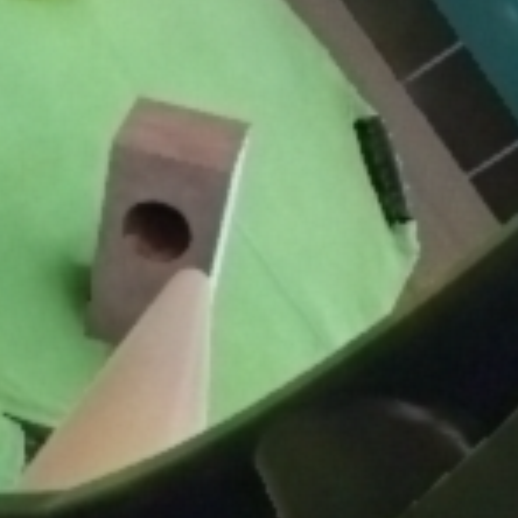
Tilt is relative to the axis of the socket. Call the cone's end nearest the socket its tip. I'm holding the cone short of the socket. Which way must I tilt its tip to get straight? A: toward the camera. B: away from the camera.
B

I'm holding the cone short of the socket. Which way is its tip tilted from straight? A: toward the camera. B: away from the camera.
A

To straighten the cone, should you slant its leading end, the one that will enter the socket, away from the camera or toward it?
away

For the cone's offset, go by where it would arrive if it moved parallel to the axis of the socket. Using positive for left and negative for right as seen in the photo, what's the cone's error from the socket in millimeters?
-8.4 mm

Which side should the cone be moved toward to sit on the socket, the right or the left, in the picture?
left

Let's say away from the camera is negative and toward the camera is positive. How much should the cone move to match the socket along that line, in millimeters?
-10.4 mm

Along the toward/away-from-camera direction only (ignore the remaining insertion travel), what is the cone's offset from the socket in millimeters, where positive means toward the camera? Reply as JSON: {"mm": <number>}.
{"mm": 10.4}
